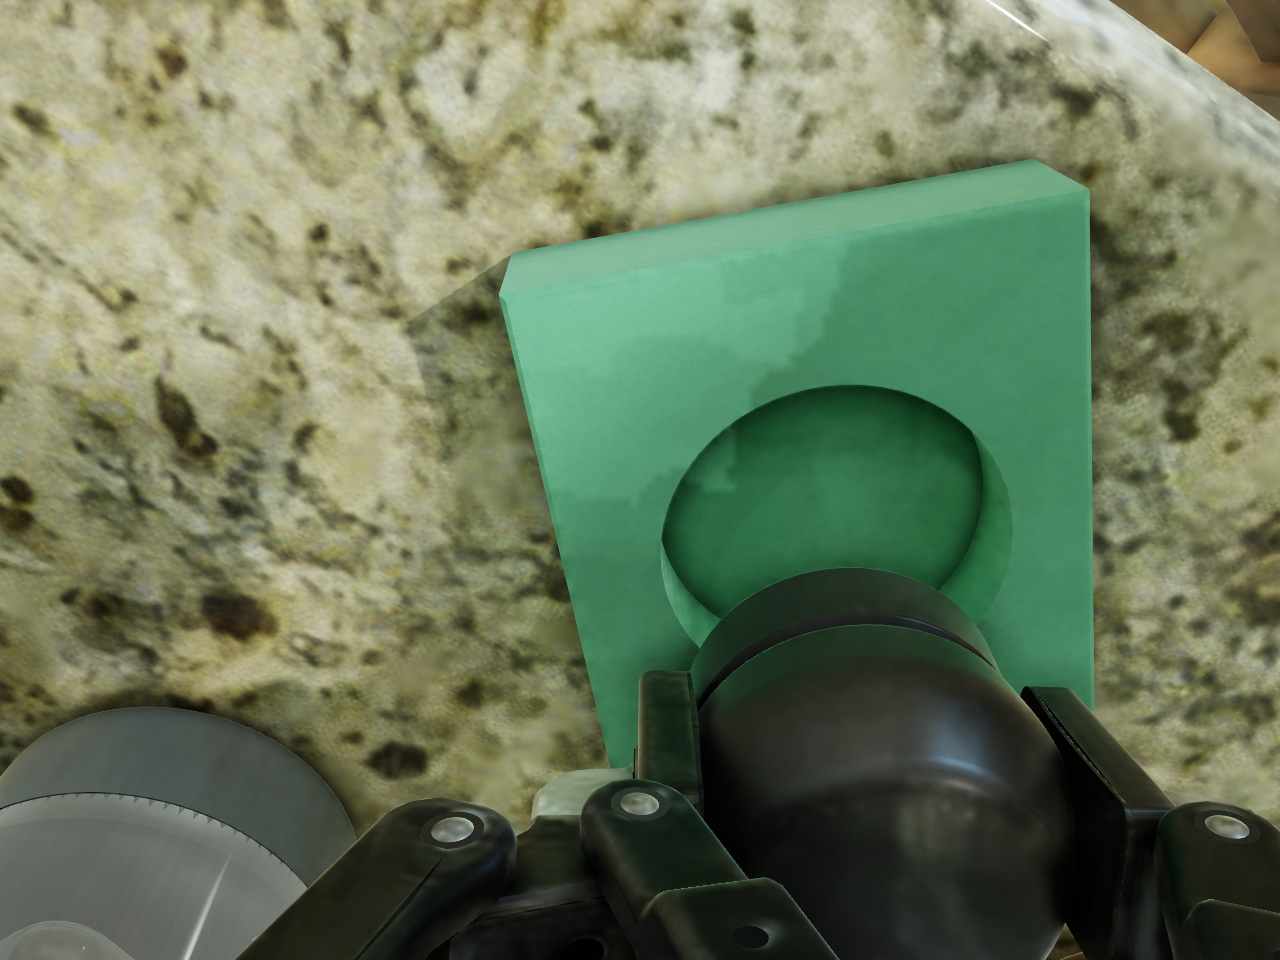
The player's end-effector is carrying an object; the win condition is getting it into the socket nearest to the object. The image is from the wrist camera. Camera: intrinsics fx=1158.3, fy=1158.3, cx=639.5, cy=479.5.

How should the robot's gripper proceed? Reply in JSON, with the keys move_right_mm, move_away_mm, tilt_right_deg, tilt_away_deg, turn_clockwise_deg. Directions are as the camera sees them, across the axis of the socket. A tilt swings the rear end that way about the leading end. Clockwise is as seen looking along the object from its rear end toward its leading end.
{"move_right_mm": 6.5, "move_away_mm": -19.9, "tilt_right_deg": 2, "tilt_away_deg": 0, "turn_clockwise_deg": 0}
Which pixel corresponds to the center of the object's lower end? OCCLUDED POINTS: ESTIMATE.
[839, 700]
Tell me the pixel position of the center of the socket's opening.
[836, 551]
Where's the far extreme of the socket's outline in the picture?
[879, 689]
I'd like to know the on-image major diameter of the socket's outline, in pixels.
355
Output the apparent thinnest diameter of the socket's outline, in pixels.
307
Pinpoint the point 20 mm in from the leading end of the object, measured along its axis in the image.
[860, 789]
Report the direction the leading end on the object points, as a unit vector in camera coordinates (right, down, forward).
[0.01, -0.43, 0.90]
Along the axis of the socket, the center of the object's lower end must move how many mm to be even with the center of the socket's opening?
9.1 mm
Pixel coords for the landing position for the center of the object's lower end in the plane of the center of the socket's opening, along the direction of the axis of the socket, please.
[829, 666]
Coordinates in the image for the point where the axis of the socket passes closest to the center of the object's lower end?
[847, 581]
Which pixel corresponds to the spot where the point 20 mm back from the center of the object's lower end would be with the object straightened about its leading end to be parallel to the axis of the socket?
[864, 789]
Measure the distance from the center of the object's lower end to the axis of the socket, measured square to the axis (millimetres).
20.9
